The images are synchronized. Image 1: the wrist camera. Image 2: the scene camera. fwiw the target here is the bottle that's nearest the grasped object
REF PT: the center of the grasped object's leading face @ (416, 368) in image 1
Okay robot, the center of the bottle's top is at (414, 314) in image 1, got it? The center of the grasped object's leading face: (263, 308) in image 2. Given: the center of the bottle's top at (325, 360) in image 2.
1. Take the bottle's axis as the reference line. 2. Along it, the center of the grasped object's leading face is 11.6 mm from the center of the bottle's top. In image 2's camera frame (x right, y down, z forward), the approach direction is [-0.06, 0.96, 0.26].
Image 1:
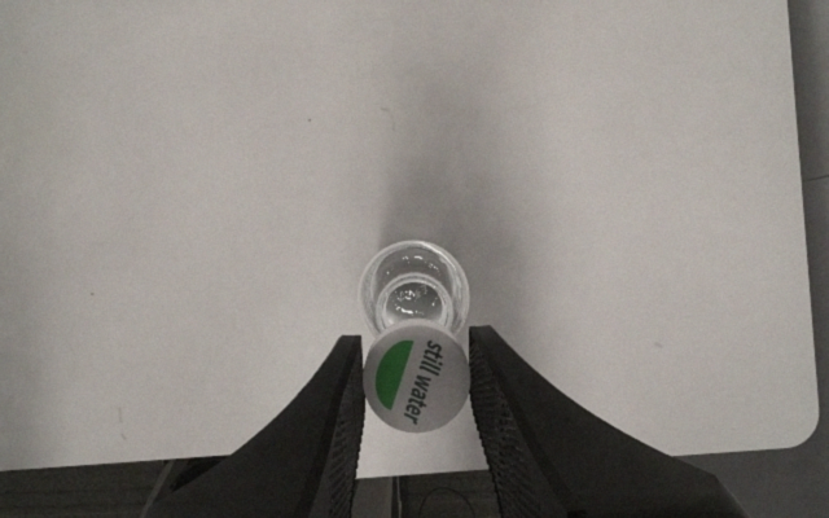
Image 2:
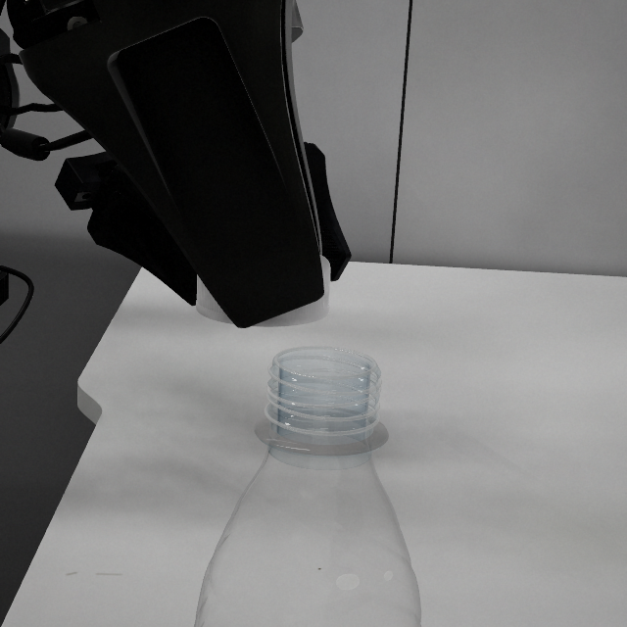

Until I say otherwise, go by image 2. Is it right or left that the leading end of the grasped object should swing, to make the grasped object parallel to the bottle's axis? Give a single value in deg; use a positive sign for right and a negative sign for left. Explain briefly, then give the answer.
Leading end at (263, 308)
10 mm back along its center line: (264, 267)
If it were straight, that would be at (265, 267)
The difference has a component of 1.0 px left
At about 4.31 px/mm, that's 1.0 / 4.31 = 0.2 mm
Its rear end leans asin(0.2 / 10) = 1° that way, so its leading end points right
So: -1
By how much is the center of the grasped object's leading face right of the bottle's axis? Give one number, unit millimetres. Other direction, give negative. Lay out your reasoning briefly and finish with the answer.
Leading end at (263, 308), bottle at (325, 360)
Gap along the axis ≈ 11.6 mm
Pushed straight on, it lands at (260, 356)
Its miss has a component of 65.0 px left
Scale that way ≈ 4.22 px/mm
Offset = 65.0 / 4.22 = 15.4 mm
So: -15.4
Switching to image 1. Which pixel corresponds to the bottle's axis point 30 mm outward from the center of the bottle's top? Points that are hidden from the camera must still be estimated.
(415, 328)
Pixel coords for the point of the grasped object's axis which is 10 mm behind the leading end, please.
(416, 378)
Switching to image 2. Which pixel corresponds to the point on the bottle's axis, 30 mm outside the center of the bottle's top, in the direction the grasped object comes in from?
(333, 236)
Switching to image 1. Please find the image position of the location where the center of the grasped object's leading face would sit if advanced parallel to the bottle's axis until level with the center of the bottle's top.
(415, 359)
